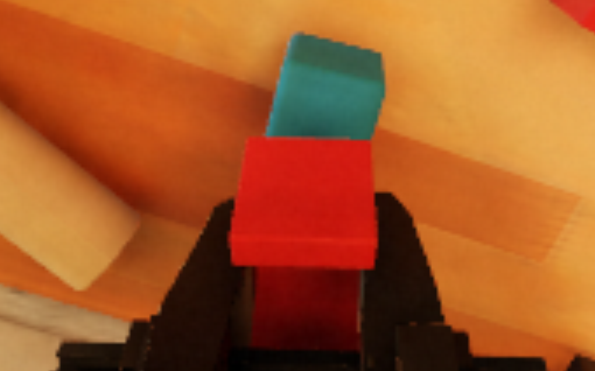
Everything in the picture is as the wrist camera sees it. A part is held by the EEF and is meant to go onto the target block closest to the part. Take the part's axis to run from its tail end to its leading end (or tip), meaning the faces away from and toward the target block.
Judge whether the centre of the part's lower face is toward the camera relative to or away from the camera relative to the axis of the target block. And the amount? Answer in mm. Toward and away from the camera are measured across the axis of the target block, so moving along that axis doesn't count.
5.9 mm away
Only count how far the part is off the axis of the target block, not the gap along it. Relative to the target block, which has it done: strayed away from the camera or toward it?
away
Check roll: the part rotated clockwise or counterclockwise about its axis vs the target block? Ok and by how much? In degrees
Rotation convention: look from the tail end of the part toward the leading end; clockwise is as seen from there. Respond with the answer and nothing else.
12° counterclockwise
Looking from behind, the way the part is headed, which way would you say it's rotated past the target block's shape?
Counterclockwise.
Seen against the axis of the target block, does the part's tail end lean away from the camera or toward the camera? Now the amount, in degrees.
16° away
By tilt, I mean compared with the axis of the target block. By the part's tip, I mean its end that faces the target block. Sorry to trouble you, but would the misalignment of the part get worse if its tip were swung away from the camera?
No
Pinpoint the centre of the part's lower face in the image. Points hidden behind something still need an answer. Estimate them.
(308, 218)
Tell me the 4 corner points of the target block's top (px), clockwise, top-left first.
(283, 64), (387, 89), (333, 264), (240, 243)
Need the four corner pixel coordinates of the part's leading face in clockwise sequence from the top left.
(247, 134), (371, 138), (358, 285), (258, 282)
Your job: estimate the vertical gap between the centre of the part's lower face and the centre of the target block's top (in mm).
14.3
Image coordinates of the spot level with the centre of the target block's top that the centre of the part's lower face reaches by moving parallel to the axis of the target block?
(312, 189)
